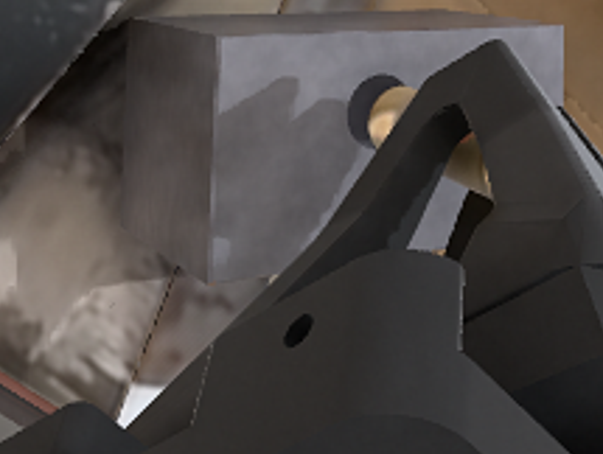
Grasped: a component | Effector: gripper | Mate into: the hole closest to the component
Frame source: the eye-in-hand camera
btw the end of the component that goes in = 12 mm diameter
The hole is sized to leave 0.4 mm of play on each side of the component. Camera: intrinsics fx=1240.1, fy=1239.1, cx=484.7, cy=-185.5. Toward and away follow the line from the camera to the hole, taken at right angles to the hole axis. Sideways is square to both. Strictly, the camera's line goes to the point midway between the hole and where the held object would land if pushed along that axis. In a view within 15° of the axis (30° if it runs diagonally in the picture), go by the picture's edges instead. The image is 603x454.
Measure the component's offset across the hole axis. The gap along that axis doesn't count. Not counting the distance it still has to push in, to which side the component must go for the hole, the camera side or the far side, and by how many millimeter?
To the far side, 4.4 mm.
